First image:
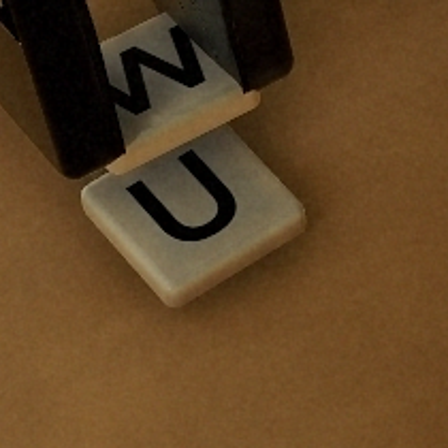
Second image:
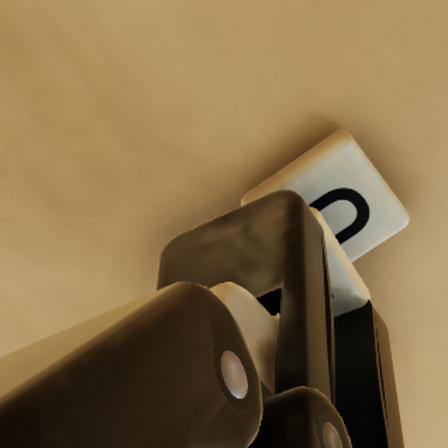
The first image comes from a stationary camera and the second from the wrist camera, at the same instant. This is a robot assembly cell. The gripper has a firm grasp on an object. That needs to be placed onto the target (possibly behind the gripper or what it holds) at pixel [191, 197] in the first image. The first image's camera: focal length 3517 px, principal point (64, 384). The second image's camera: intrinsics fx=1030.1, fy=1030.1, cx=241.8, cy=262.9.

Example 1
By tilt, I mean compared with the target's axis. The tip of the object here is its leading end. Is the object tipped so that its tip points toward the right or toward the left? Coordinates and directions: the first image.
Its tip points toward the right.
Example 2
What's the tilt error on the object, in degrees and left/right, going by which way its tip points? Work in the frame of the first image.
5.8° right
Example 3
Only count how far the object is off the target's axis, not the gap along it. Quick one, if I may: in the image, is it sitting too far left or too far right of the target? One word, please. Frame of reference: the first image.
left
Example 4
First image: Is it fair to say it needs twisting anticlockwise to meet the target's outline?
Yes
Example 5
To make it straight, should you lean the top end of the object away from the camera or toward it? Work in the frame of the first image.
toward
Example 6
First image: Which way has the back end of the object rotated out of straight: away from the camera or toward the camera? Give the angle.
Away from the camera, 13.1°
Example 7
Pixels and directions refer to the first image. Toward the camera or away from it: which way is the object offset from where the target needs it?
Away
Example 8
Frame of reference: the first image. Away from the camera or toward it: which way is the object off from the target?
away
